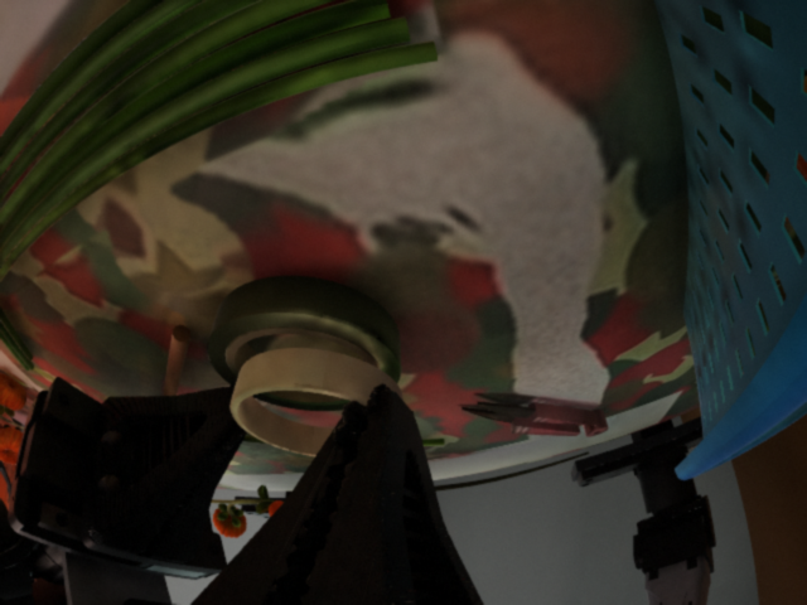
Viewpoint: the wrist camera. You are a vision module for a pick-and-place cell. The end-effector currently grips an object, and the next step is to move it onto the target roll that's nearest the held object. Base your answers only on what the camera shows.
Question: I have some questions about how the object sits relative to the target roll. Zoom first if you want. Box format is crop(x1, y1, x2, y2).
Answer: crop(90, 110, 570, 590)
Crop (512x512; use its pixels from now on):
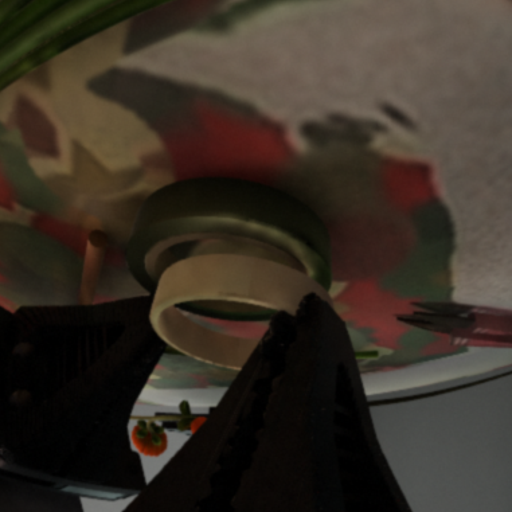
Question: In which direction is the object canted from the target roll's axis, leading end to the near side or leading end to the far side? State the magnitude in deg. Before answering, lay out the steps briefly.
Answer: If it were straight, the object would be seen about 66° from end-on
It's seen about 62° from end-on
Its back end leans 66 - 62 = 4° to the near side, so its leading end points to the far side
Answer: 4° to the far side
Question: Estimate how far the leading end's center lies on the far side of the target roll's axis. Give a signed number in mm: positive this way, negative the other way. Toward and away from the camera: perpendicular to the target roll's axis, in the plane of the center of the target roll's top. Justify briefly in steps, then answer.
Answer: Leading end at (245, 307), target roll at (226, 281)
Gap along the axis ≈ 9.0 mm
Pushed straight on, it lands at (247, 279)
Its miss has a component of 5.3 px to the near side
Scale that way ≈ 1.59 px/mm
Offset = 5.3 / 1.59 = 3.3 mm
Answer: -3.3
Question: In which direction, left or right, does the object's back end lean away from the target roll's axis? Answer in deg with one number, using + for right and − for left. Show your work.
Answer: Leading end at (245, 307)
10 mm back along its center line: (240, 339)
If it were straight, that would be at (242, 340)
The difference has a component of 2.1 px left
At about 3.75 px/mm, that's 2.1 / 3.75 = 0.6 mm
Its back end leans asin(0.6 / 10) = 3° that way, so its leading end points right
Answer: -3
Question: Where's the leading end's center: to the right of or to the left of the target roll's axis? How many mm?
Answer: 5.9 mm right
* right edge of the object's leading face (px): (331, 319)
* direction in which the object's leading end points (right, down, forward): [0.00, -0.72, 0.70]
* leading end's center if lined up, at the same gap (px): (223, 309)
